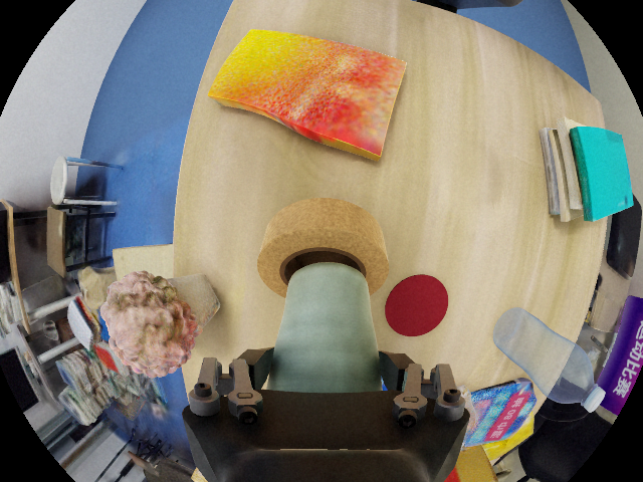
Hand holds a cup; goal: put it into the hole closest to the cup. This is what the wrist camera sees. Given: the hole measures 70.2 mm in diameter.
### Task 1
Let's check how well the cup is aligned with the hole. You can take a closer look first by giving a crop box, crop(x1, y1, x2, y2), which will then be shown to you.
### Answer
crop(210, 200, 450, 440)
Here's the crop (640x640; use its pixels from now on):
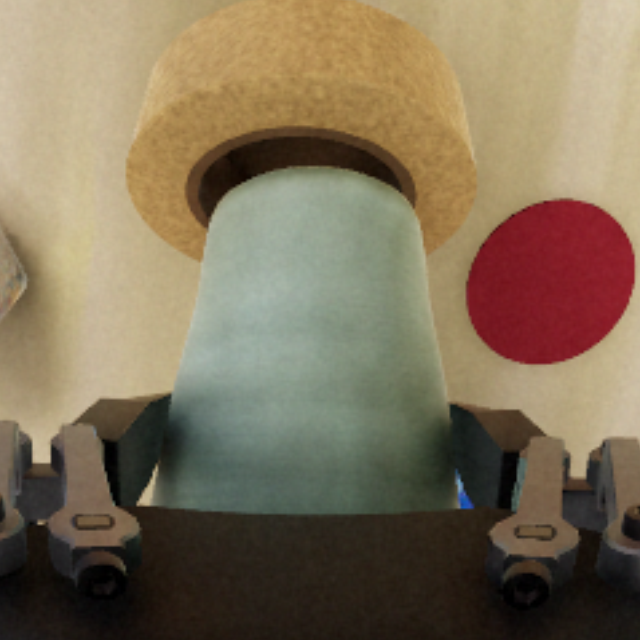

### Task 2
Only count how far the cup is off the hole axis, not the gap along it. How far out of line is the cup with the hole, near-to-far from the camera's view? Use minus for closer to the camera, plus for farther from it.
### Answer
-7.1 mm

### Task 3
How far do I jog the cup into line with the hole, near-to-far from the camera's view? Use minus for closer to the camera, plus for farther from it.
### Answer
+7.1 mm

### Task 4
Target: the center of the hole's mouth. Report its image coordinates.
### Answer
[300, 203]

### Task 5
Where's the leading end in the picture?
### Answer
[314, 222]

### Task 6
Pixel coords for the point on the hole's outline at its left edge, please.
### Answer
[198, 199]

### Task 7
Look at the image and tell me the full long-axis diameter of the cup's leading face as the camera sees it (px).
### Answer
195 px

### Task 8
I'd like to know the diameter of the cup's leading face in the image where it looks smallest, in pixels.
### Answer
107 px

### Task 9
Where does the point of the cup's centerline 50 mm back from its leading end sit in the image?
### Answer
[311, 369]

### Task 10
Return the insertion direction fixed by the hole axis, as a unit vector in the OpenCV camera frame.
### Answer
[0.04, -0.72, 0.69]

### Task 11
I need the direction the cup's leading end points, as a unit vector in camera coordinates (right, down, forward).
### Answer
[0.04, -0.73, 0.69]

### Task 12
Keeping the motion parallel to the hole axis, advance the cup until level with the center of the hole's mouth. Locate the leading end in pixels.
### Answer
[315, 191]

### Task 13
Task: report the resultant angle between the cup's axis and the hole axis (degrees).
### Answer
0.6 degrees
